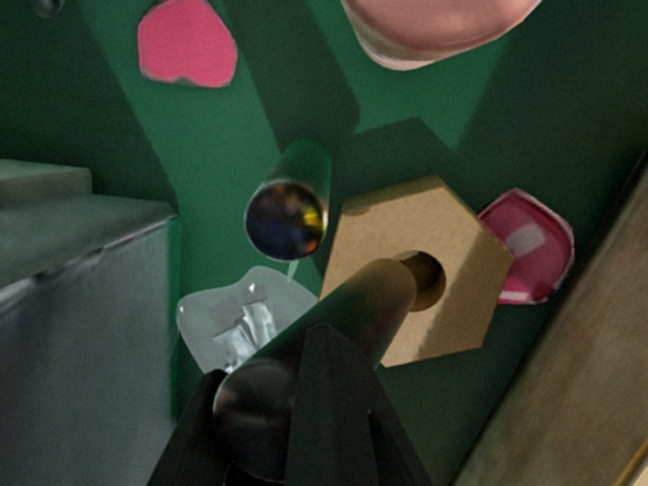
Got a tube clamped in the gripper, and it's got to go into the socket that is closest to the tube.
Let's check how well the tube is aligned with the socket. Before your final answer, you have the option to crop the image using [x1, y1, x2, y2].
[240, 170, 510, 440]
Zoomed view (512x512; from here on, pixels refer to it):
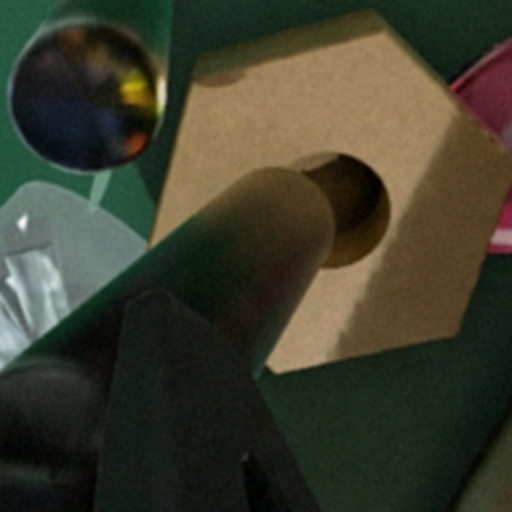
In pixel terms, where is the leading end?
[276, 224]
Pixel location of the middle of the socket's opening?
[327, 211]
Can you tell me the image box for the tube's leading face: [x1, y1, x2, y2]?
[218, 165, 335, 281]
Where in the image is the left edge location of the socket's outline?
[264, 216]
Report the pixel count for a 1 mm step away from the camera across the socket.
4.9
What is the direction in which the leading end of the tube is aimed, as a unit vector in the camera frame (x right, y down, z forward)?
[0.29, -0.14, 0.95]
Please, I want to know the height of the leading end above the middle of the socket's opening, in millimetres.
26.8
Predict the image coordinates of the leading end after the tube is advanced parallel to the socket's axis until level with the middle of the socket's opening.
[275, 173]
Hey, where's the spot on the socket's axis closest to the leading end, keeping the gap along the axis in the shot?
[335, 266]
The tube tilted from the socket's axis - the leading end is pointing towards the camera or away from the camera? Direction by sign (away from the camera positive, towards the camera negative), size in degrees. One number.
9
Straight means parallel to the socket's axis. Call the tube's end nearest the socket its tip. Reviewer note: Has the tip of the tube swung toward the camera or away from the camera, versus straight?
The tip has swung 9° away from the camera.
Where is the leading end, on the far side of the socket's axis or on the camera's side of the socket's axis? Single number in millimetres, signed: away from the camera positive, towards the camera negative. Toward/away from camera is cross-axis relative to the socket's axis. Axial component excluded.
-8.4
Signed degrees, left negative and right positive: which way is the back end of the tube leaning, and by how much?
-10°
